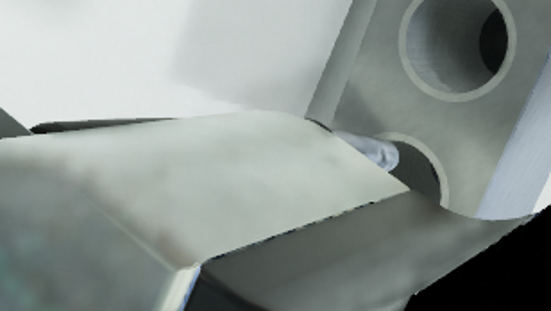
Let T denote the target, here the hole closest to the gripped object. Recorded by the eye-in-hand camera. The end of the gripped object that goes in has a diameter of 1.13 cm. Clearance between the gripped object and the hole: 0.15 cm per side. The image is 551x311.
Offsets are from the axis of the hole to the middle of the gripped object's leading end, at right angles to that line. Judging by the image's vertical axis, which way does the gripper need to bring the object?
Down

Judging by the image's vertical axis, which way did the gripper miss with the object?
Up

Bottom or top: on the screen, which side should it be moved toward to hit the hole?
bottom

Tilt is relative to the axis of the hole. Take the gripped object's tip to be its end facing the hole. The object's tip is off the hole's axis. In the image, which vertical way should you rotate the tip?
Up

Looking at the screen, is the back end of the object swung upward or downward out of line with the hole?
upward

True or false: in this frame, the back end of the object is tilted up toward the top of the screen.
True
